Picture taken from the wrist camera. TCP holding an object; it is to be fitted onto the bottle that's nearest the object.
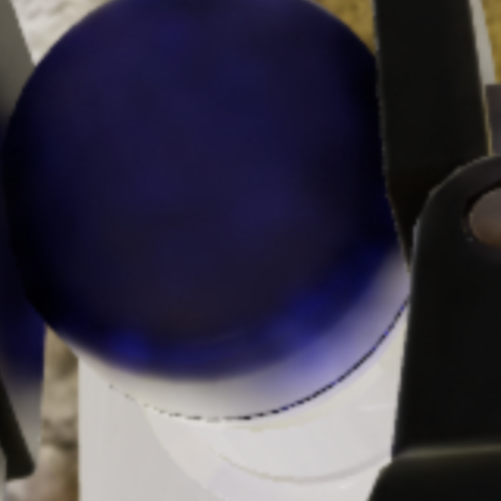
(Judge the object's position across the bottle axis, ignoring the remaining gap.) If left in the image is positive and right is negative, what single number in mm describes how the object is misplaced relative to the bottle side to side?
+1.2 mm
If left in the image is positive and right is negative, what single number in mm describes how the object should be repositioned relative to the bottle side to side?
-1.2 mm
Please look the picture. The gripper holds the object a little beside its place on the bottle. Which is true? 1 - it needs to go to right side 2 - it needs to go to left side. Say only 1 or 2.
1
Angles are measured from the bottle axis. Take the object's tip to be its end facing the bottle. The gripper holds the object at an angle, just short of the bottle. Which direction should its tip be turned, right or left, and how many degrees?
Right, 2 degrees
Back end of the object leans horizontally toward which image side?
Right
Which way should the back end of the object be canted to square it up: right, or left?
It should be canted left.
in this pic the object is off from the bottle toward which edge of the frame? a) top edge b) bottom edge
a
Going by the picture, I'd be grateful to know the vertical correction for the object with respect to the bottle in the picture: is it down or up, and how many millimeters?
Down, 1.7 mm
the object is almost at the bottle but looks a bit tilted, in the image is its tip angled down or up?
its tip is angled up.
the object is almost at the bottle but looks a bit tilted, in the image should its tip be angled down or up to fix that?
its tip should be angled down.
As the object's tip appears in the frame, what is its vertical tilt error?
Tip tilted up
